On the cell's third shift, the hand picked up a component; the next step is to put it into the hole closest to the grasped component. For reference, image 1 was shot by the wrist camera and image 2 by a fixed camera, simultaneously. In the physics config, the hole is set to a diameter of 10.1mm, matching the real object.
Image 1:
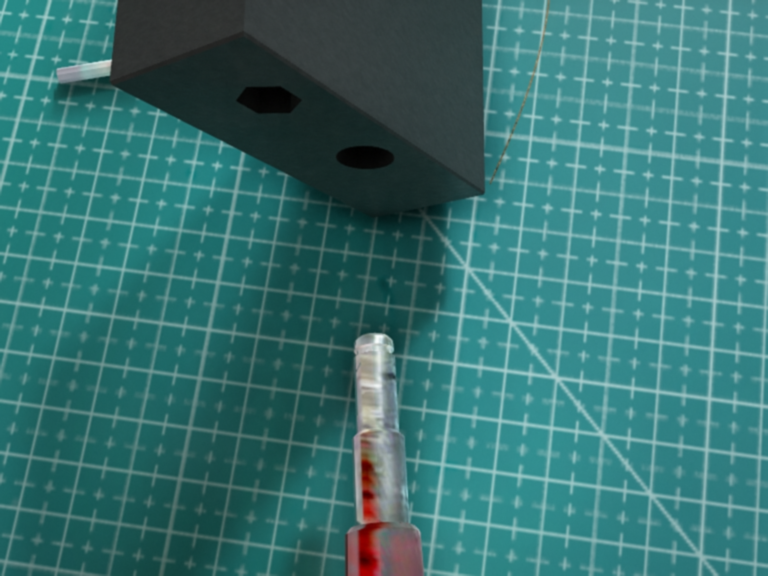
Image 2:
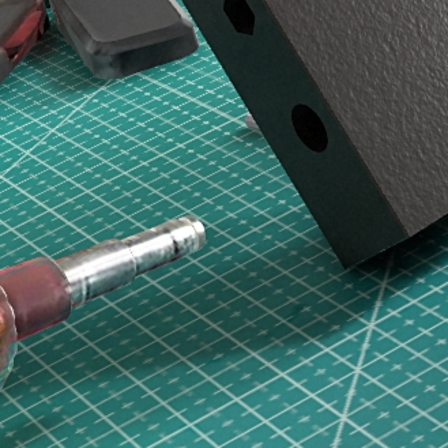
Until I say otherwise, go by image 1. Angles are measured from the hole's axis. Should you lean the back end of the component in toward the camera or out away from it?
away

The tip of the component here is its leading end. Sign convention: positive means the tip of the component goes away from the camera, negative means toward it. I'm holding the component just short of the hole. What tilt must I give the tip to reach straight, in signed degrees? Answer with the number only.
-10.9

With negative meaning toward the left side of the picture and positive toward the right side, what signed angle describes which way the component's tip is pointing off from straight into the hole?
-3.4°

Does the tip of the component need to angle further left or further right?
Further right

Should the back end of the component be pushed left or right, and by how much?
Left, 3.4°

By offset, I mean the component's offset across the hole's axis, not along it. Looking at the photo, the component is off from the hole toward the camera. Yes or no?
No

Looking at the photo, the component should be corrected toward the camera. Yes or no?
Yes

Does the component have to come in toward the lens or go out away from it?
in

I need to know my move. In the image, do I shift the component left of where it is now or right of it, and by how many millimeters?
Left of it, 2 mm

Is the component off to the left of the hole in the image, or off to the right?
It's off to the right.
